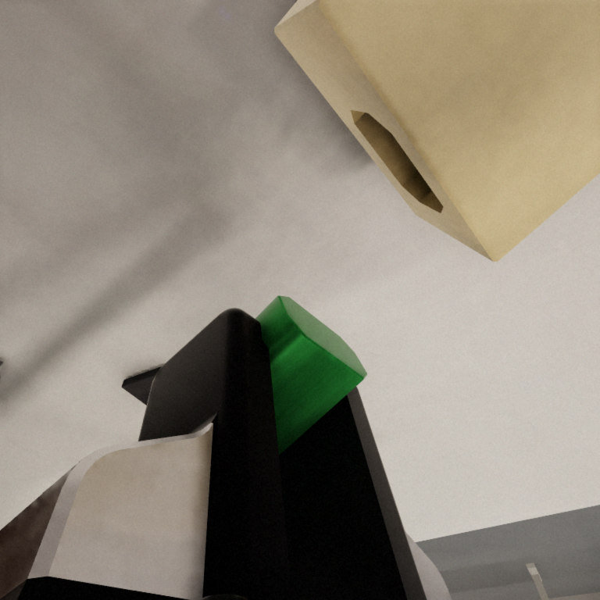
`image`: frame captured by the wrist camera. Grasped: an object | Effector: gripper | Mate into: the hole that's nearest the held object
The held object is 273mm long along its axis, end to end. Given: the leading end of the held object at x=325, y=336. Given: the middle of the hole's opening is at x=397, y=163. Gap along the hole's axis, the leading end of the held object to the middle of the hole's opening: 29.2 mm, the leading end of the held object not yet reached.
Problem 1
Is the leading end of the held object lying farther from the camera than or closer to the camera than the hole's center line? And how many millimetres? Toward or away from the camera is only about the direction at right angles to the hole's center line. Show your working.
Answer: Leading end at x=325, y=336, hole at x=397, y=163
Gap along the axis ≈ 29.2 mm
Pushed straight in, it lands at x=466, y=206
Its miss has a component of 20.0 px closer to the camera
Scale that way ≈ 1.54 px/mm
Offset = 20.0 / 1.54 = 13.0 mm
So: closer, 13.0 mm
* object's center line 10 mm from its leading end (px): x=283, y=375
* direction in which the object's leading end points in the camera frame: [0.69, -0.69, -0.20]
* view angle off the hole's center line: 78°
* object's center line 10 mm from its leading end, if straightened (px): x=283, y=375
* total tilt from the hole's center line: 1°
